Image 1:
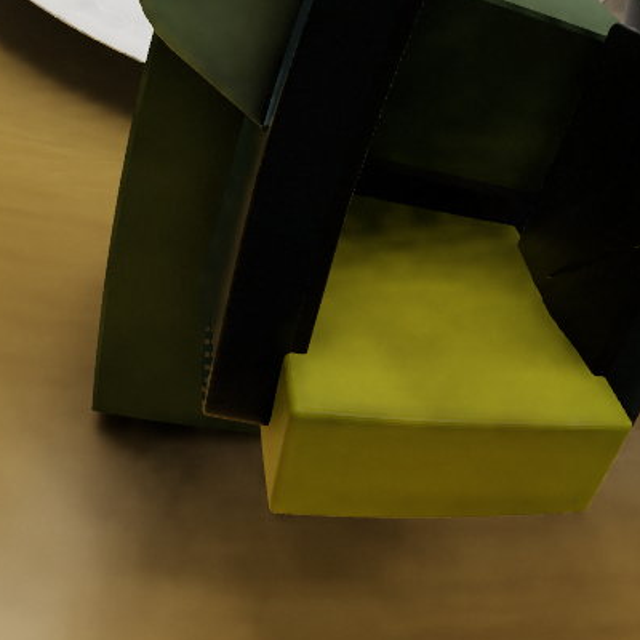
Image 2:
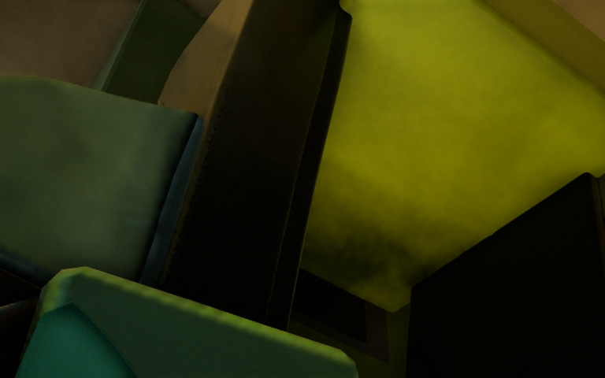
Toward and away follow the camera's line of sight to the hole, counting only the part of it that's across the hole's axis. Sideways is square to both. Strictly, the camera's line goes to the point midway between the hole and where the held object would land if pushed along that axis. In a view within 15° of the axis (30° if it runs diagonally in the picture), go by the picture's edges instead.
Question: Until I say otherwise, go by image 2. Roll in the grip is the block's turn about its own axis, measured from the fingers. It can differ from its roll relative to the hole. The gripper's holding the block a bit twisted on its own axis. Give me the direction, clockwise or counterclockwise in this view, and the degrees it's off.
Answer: Counterclockwise, 2.6°
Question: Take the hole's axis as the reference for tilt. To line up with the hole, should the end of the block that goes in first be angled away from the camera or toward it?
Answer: toward
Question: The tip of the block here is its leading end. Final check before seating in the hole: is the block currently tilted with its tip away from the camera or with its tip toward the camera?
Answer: It is tilted with its tip 3.0° away from the camera.
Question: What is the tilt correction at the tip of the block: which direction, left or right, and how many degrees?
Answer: Right, 2.6°
